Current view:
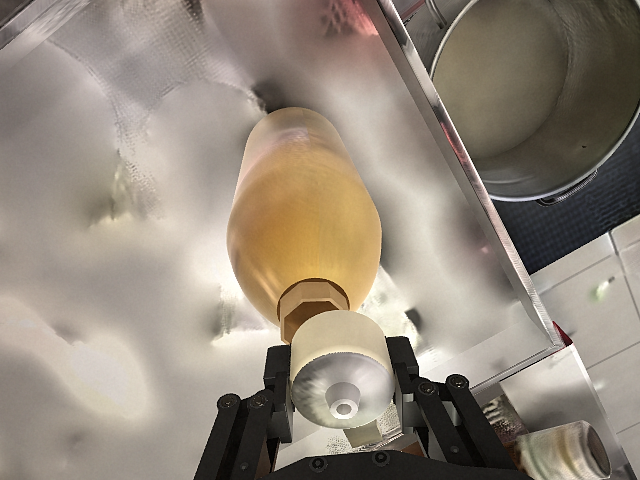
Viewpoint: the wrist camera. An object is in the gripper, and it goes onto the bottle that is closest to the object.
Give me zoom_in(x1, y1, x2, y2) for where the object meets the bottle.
zoom_in(230, 260, 430, 460)
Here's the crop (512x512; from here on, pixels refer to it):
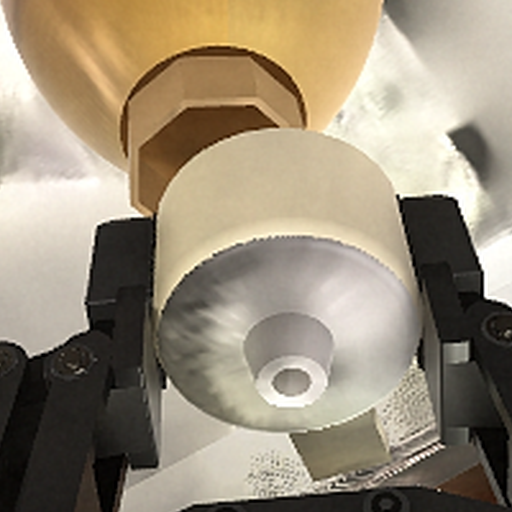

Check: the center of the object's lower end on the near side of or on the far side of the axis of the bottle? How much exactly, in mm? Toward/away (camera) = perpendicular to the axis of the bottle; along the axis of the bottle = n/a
Near side, 3 mm

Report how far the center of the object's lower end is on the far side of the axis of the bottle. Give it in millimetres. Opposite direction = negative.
-3

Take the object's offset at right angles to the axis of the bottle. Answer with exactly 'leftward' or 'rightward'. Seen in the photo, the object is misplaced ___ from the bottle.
rightward

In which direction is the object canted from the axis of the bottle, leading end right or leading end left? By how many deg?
Right, 5 degrees

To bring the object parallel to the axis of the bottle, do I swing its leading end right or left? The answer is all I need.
Left

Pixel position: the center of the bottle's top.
(218, 173)

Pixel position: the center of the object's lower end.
(278, 225)

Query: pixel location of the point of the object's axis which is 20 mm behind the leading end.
(286, 320)

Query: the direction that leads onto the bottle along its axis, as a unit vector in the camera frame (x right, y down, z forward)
[-0.10, -0.43, 0.90]

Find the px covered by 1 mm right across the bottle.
6.0

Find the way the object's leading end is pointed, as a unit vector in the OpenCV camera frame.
[-0.01, -0.43, 0.90]

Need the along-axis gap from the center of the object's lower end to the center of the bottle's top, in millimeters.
19 mm

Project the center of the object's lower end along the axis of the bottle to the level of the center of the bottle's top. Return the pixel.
(263, 152)

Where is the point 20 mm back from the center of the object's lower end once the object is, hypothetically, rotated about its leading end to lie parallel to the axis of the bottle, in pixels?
(298, 320)

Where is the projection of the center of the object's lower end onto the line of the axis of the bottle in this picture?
(229, 248)
